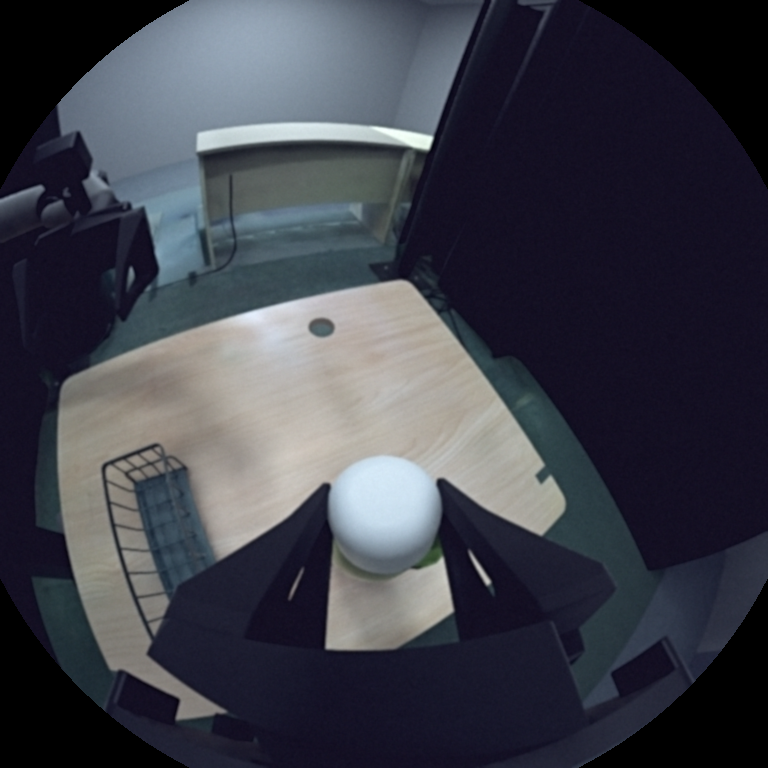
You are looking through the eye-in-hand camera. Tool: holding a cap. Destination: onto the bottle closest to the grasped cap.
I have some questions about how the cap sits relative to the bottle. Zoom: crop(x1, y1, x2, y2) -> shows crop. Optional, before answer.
crop(270, 460, 510, 700)
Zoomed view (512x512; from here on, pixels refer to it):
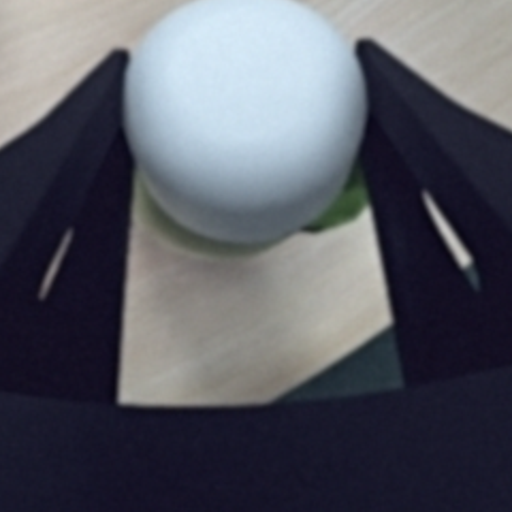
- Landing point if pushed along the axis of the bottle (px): (236, 145)

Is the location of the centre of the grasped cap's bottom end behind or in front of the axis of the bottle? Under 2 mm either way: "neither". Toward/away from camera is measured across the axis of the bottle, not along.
In front

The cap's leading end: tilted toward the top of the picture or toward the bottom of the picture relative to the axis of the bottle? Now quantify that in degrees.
Down, 21.8°

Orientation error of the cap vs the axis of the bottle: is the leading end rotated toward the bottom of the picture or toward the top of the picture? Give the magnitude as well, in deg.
Down, 21.8°
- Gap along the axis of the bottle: 8.4 mm
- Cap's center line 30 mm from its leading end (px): (245, 67)
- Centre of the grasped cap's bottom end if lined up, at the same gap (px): (325, 147)
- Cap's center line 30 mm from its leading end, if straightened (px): (288, 124)
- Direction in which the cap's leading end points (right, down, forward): [0.00, 0.79, 0.62]

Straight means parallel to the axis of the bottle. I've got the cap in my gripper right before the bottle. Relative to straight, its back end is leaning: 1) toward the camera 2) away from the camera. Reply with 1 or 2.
1

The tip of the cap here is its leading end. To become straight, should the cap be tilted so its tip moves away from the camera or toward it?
It should be tilted so its tip moves toward the camera.
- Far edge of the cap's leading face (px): (342, 107)
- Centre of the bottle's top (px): (312, 151)
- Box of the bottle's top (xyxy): [227, 70, 388, 233]
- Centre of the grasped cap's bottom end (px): (244, 142)
